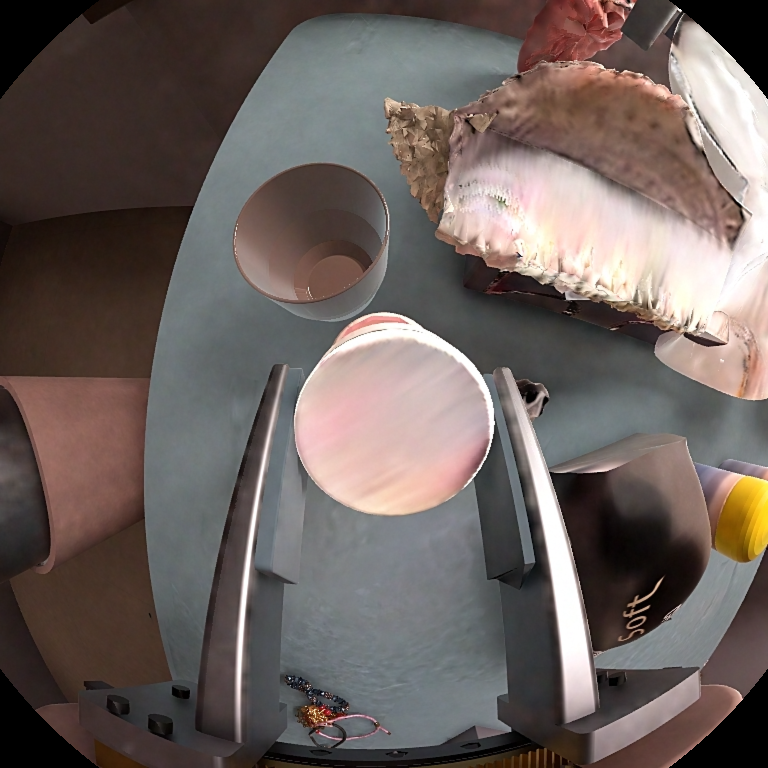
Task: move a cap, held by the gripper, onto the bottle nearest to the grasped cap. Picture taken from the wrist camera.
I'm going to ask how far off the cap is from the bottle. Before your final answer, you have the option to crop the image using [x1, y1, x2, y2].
[220, 240, 500, 520]
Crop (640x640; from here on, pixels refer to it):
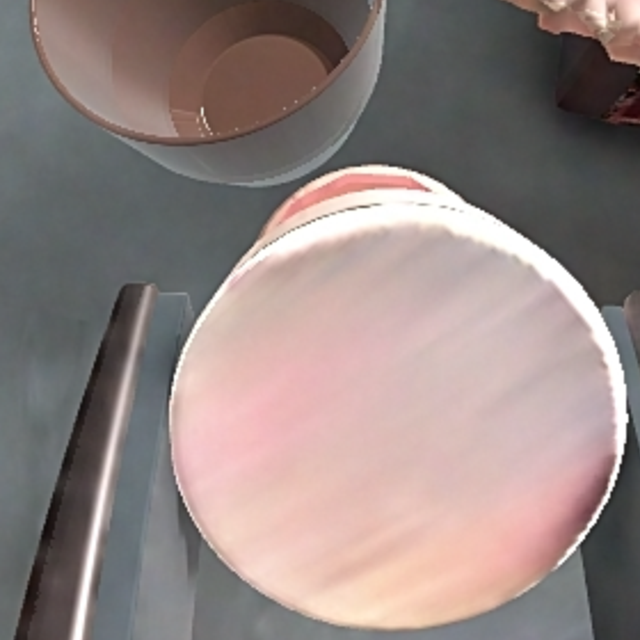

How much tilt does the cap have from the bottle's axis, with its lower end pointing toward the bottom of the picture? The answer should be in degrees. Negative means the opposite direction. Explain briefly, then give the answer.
Lower end at (390, 376)
10 mm back along its center line: (396, 411)
If it were straight, that would be at (391, 383)
The difference has a component of 27.7 px toward the bottom of the picture
At about 10.34 px/mm, that's 27.7 / 10.34 = 2.7 mm
Its top leans asin(2.7 / 10) = 16° that way, so its lower end points toward the top of the picture
So: -16

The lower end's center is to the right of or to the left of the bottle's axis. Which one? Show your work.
Lower end at (390, 376), bottle at (373, 287)
Gap along the axis ≈ 29.7 mm
Pushed straight on, it lands at (388, 362)
Its miss has a component of 15.0 px right
Scale that way ≈ 6.75 px/mm
Offset = 15.0 / 6.75 = 2.2 mm
So: Right

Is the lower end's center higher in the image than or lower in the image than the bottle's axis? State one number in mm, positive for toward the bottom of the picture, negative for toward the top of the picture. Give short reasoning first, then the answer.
Lower end at (390, 376), bottle at (373, 287)
Gap along the axis ≈ 29.7 mm
Pushed straight on, it lands at (388, 362)
Its miss has a component of 75.5 px toward the bottom of the picture
Scale that way ≈ 6.75 px/mm
Offset = 75.5 / 6.75 = 11.2 mm
So: 11.2

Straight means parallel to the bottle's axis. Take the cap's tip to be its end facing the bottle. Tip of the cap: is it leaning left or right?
Left.

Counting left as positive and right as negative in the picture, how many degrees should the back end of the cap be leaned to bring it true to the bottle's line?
3°
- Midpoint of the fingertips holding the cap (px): (392, 361)
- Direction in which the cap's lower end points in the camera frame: [-0.04, -0.27, 0.96]
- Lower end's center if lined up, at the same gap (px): (370, 273)
